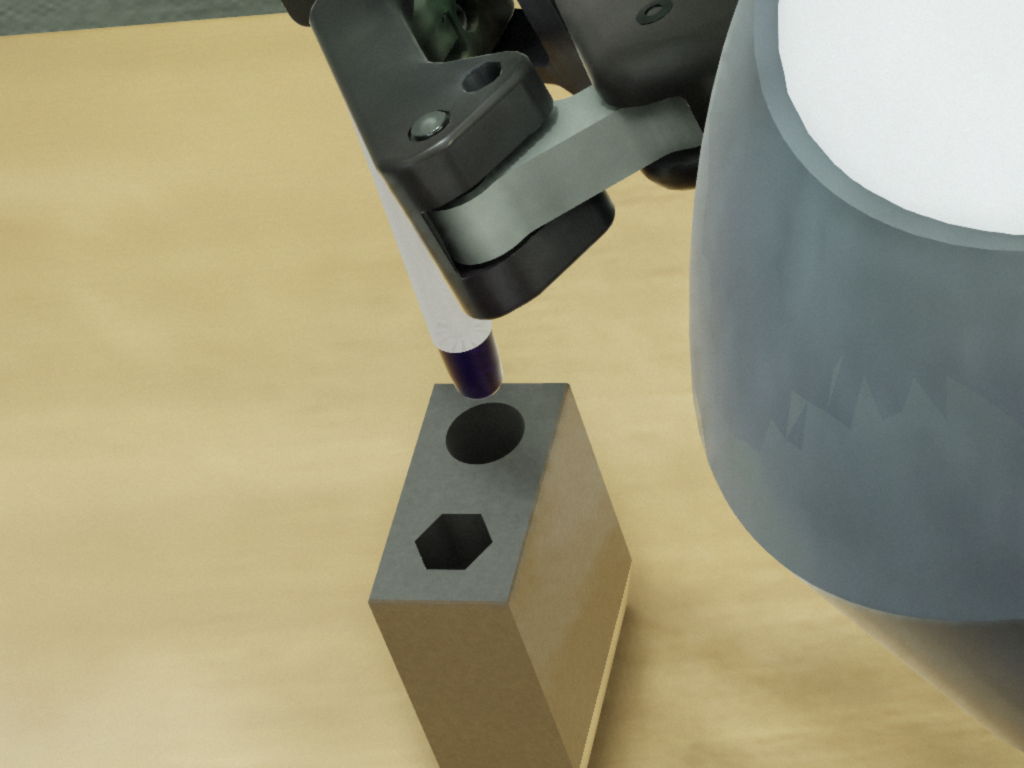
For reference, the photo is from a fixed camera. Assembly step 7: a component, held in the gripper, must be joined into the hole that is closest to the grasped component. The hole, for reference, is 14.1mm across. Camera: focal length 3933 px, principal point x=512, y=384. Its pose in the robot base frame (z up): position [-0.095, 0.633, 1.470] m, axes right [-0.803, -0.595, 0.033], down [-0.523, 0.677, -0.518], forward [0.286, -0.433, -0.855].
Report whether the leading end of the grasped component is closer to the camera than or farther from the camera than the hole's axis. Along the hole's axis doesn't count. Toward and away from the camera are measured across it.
Closer
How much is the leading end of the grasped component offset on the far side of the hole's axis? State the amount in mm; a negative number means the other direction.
-1.9
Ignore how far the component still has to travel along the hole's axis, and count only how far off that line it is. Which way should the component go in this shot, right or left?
It should go left.
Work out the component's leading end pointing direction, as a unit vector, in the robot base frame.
[-0.34, 0.02, -0.94]
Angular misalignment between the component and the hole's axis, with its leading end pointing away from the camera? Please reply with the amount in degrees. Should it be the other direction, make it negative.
0
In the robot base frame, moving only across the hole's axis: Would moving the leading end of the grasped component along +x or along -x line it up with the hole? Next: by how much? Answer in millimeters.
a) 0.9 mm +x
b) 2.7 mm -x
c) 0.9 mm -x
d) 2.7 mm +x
d
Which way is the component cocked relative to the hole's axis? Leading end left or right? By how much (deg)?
Left, 1°
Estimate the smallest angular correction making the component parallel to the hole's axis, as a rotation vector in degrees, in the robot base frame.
[-1, 0, 0]
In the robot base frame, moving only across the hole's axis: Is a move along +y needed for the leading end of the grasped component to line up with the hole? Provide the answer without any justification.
Yes
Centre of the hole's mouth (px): x=485, y=433
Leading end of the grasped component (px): x=482, y=388
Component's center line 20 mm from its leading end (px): x=453, y=306
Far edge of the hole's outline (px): x=474, y=406
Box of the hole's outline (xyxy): [445, 402, 524, 464]
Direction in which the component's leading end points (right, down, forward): [0.23, 0.68, 0.70]
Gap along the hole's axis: 12.2 mm
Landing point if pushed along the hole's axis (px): x=500, y=436
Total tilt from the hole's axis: 1°
